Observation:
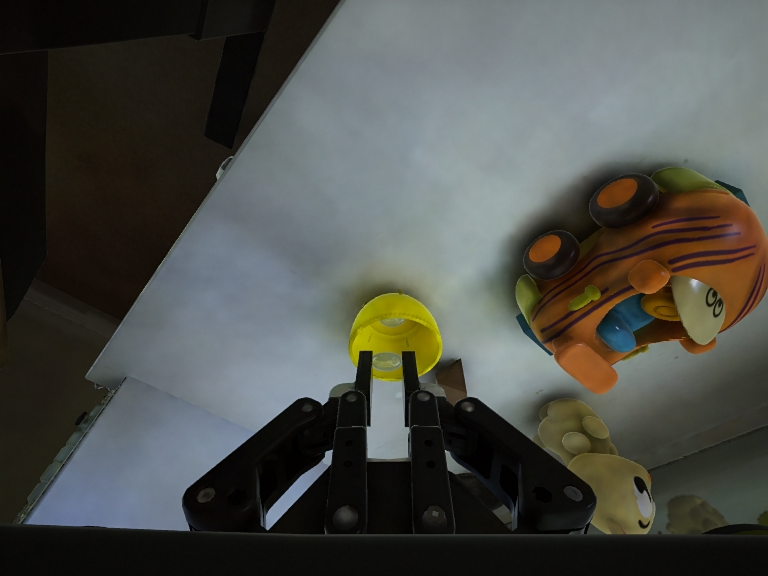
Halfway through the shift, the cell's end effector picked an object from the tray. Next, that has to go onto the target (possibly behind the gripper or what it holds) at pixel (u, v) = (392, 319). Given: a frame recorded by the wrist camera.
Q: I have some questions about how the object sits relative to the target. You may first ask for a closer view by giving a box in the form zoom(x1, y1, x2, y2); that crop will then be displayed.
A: zoom(330, 290, 450, 410)
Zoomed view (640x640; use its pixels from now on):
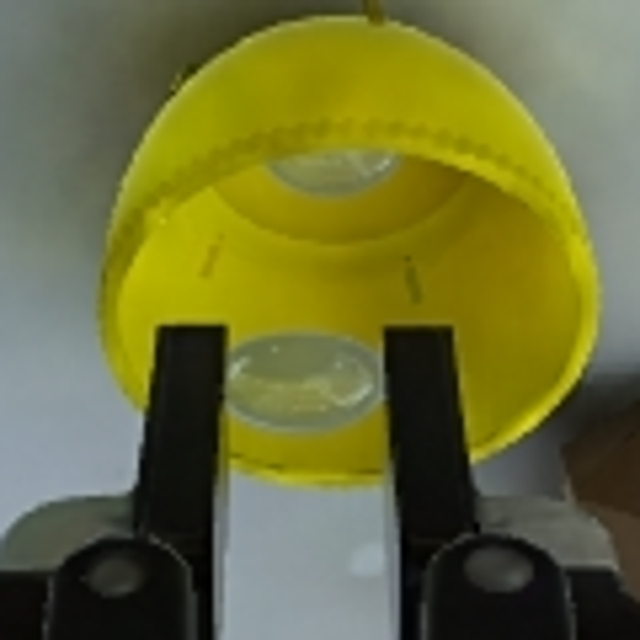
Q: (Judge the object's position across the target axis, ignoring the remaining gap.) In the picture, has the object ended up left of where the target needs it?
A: Yes
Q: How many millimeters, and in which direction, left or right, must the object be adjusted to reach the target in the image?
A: 5 mm, right
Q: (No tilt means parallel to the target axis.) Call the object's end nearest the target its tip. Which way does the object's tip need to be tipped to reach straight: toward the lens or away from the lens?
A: Away from the lens, by 25°.
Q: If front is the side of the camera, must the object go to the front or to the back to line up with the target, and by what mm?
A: To the back, 7 mm.
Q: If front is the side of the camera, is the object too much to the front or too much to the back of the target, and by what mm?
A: Too much to the front, 7 mm.
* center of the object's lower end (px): (299, 356)
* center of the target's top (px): (332, 157)
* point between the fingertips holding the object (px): (301, 404)
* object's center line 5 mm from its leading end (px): (300, 402)
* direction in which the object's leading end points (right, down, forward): [-0.01, -0.87, 0.49]
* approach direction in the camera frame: [-0.02, -0.59, 0.81]
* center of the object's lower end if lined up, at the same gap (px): (345, 397)
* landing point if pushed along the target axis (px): (292, 118)
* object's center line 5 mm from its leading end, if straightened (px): (300, 391)
